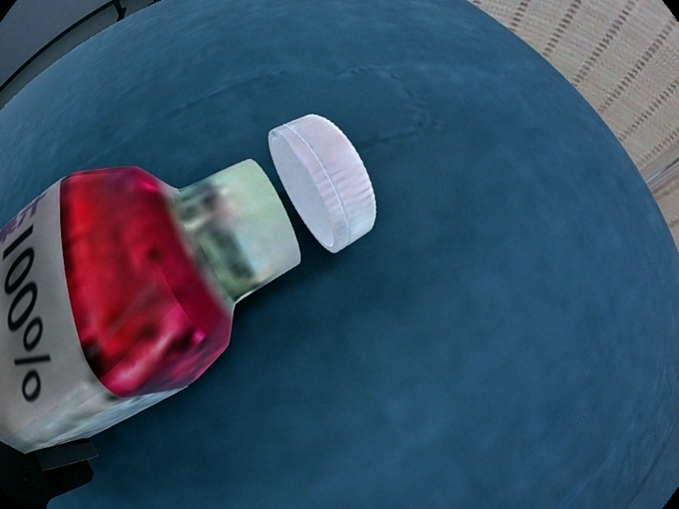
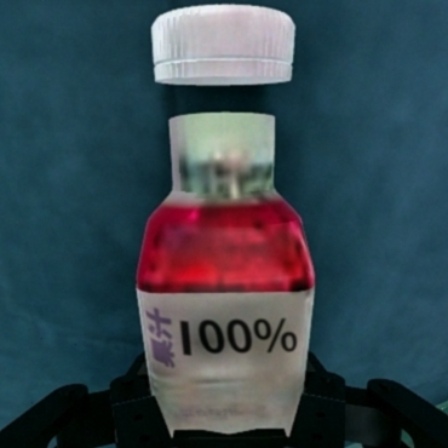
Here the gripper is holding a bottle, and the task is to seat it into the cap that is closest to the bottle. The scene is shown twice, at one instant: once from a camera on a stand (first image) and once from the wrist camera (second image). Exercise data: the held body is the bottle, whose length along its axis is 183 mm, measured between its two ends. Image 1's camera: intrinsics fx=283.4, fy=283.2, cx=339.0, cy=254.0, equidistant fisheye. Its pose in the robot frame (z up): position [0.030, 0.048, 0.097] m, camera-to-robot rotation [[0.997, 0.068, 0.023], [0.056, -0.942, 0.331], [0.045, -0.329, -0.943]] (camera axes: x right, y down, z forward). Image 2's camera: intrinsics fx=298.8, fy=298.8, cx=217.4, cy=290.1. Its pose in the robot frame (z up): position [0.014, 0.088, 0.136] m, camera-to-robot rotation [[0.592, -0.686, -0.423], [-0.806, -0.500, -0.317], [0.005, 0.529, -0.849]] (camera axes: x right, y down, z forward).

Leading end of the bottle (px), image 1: (271, 212)
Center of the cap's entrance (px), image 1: (300, 193)
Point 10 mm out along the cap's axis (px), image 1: (269, 209)
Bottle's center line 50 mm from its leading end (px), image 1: (121, 297)
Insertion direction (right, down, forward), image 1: [0.84, -0.50, 0.21]
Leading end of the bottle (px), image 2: (221, 118)
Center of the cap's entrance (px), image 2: (222, 80)
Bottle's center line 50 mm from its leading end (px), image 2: (223, 266)
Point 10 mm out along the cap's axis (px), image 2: (222, 119)
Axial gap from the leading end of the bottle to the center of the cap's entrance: 10 mm
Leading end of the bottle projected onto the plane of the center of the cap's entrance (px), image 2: (222, 81)
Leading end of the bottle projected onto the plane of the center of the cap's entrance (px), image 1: (300, 196)
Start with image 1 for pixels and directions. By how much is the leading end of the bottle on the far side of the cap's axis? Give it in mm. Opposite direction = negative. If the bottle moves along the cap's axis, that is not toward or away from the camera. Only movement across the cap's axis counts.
+2
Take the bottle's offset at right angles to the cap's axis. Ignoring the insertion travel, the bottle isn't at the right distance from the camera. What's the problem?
It's too far from the camera.
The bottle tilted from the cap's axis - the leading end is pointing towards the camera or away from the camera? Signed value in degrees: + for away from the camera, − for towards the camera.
+7
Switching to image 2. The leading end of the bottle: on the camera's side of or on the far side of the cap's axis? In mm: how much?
Far side, 2 mm
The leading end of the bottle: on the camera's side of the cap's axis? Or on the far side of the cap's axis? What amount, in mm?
Far side, 2 mm
